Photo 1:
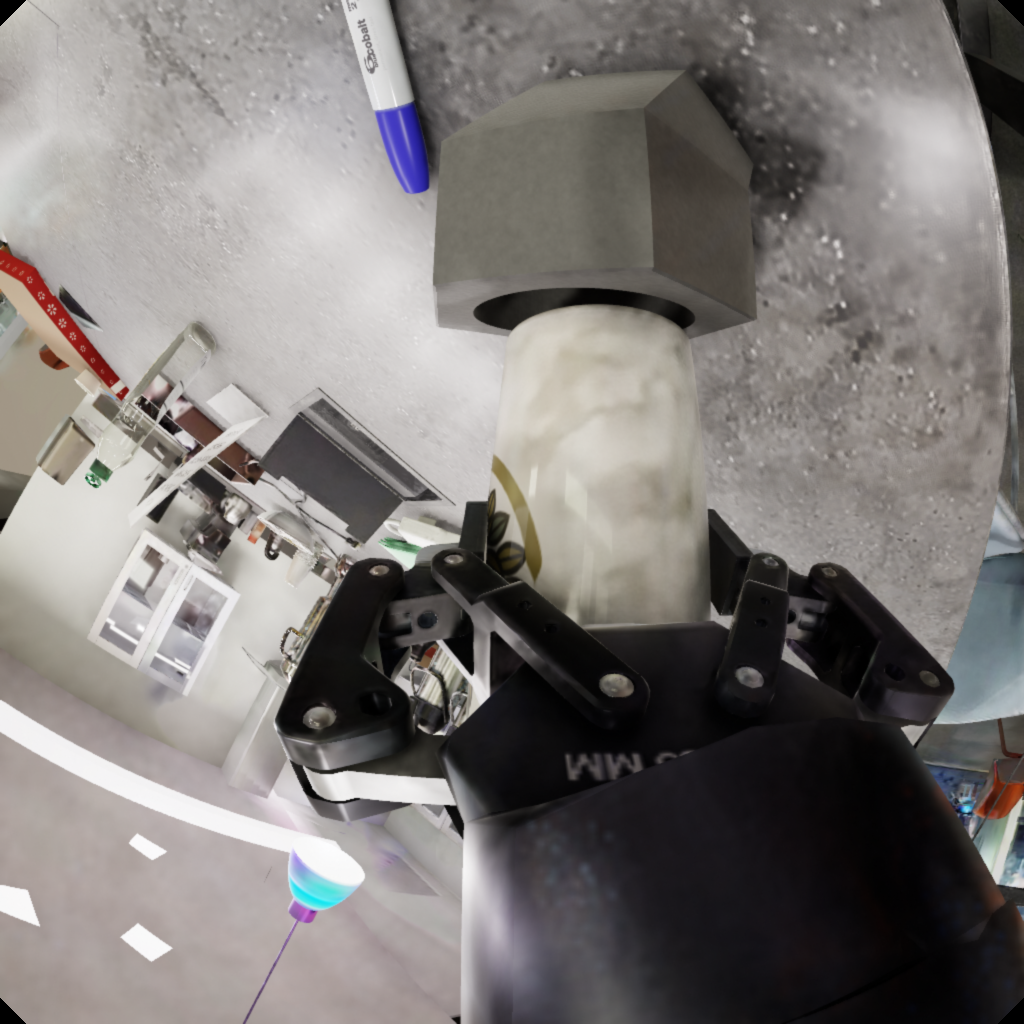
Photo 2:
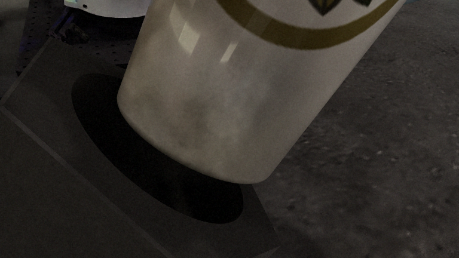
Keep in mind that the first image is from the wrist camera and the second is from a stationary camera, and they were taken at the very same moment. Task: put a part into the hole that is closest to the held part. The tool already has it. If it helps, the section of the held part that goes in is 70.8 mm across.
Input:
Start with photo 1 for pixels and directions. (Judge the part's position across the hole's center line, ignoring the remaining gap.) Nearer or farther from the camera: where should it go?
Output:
nearer

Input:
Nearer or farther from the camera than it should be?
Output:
farther

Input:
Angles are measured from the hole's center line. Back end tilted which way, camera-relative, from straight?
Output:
Toward the camera.

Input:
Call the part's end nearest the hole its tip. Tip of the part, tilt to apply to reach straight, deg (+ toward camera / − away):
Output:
12°

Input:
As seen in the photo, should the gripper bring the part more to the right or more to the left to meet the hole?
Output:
It should bring it more to the left.

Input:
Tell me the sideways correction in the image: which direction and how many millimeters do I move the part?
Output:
Left, 5.0 mm

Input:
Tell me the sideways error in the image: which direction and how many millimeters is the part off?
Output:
Right, 5.0 mm
